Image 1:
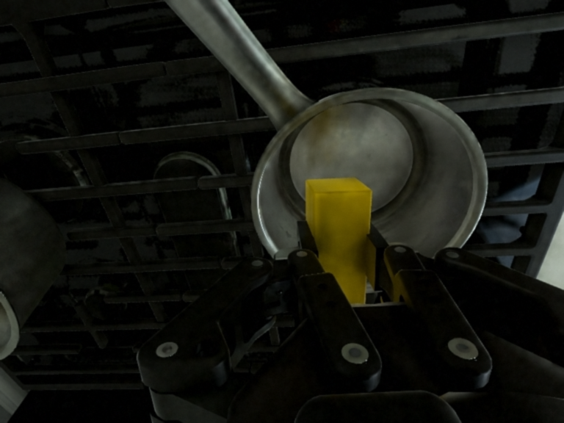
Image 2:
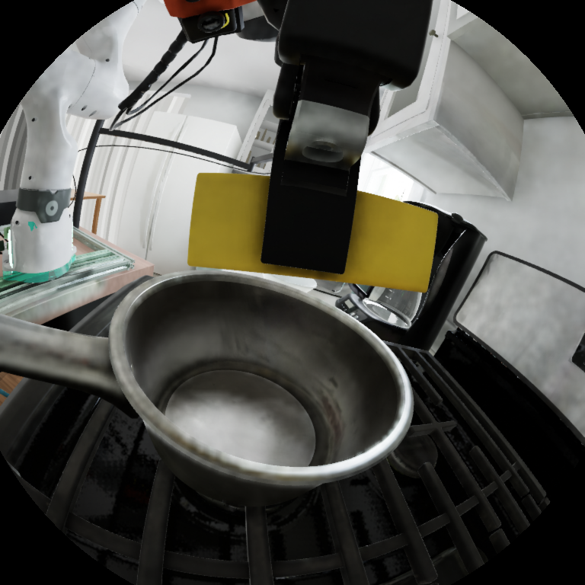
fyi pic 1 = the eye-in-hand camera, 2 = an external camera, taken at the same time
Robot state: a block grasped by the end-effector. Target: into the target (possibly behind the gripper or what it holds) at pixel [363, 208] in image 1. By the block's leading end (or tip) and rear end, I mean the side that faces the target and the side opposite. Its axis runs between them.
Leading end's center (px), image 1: (329,243)
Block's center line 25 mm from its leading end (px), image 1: (339,264)
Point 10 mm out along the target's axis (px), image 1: (366,215)
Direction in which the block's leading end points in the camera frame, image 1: [-0.06, -0.31, 0.95]
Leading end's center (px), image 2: (311,273)
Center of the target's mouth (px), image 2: (274,331)
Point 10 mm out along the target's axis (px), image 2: (281,314)
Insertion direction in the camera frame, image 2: [-0.35, 0.89, 0.31]
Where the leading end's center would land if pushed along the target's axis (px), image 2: (274,363)
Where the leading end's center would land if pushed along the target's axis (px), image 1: (325,208)
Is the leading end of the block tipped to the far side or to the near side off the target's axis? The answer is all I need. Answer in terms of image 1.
Far side
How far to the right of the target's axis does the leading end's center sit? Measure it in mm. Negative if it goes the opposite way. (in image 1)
-25.0
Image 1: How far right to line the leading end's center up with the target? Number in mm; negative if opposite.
25.0
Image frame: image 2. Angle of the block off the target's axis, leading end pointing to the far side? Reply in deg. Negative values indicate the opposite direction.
-5
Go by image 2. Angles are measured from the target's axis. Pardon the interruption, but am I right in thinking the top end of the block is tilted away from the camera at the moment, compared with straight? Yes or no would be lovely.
Yes
